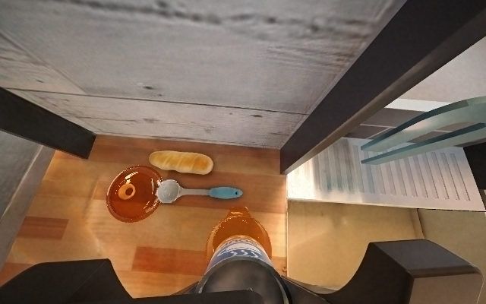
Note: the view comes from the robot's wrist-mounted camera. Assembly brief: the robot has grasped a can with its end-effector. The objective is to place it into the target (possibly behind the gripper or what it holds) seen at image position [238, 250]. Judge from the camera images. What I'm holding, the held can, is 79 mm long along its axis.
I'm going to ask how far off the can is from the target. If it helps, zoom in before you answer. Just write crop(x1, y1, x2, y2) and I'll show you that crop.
crop(190, 144, 350, 304)
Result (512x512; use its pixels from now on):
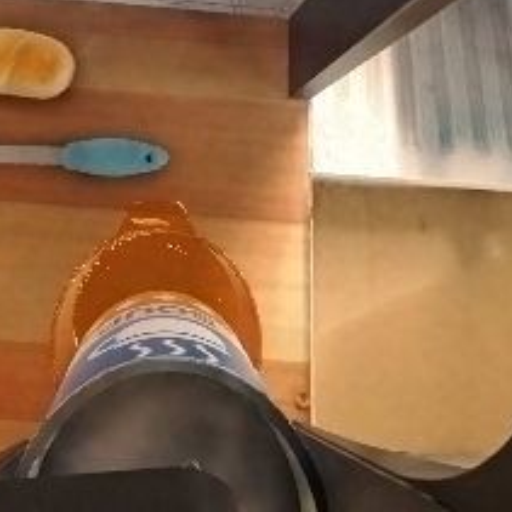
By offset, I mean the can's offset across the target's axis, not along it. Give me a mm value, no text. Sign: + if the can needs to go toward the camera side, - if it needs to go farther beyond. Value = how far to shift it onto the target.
10.6
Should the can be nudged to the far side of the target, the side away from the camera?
No
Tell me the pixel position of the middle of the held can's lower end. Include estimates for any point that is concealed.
[159, 395]
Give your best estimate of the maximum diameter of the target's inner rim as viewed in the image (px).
231 px
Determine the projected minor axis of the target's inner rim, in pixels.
201 px
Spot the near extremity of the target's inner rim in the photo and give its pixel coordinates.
[151, 231]
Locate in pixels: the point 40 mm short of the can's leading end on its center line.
[162, 454]
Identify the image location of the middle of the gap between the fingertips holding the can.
[158, 447]
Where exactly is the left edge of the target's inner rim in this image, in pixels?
[53, 348]
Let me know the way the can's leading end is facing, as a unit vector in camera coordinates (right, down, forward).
[-0.04, 0.31, 0.95]
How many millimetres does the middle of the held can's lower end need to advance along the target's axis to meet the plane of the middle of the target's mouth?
Can't tell exactly from this far: about 6 to 30 mm. A closer look would help.
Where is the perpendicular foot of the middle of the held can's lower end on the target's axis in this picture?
[157, 360]
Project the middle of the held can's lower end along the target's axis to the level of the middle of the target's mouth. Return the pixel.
[158, 371]
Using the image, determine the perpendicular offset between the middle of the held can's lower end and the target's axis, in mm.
10.6 mm
